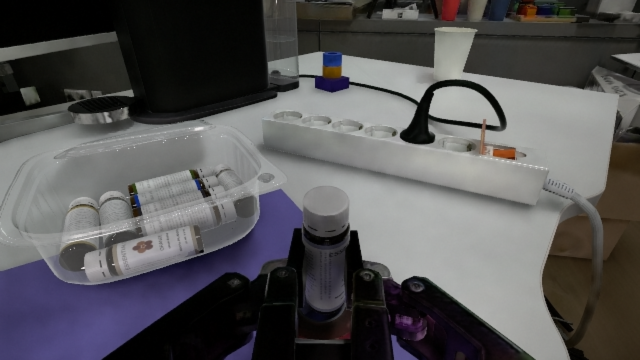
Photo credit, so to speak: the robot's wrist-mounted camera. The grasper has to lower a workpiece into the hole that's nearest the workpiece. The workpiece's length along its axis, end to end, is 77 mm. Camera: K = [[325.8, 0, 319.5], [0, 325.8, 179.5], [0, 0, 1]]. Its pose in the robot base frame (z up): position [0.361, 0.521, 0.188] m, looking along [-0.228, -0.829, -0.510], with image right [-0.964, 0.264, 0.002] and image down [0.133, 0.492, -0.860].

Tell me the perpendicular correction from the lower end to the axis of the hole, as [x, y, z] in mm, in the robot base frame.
[2.4, 0.0, 0.0]

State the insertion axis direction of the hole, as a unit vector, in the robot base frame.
[0.00, 0.00, -1.00]

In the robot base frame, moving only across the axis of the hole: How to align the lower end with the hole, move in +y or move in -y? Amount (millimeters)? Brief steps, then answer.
Move right ≈ -2.3 mm, along [-0.96, 0.28, 0.00]
Move away from the camera ≈ -0.6 mm, along [-0.28, -0.96, 0.00]
y: -2.3 × 0.28 + -0.6 × -0.96 = -0.1 mm
Answer: -y, 0.1 mm

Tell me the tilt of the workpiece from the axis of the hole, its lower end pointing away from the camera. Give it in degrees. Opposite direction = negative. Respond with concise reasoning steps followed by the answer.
Lower end at [325, 297]
50 mm back along its center line: [325, 239]
If it were straight, that would be at [326, 231]
The difference has a component of 7.5 px toward the camera
At about 1.29 px/mm, that's 7.5 / 1.29 = 5.8 mm
Its top leans asin(5.8 / 50) = 7° that way, so its lower end points away from the camera
Answer: +7
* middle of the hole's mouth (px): [321, 300]
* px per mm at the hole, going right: 1.7
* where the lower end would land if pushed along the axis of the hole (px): [325, 299]
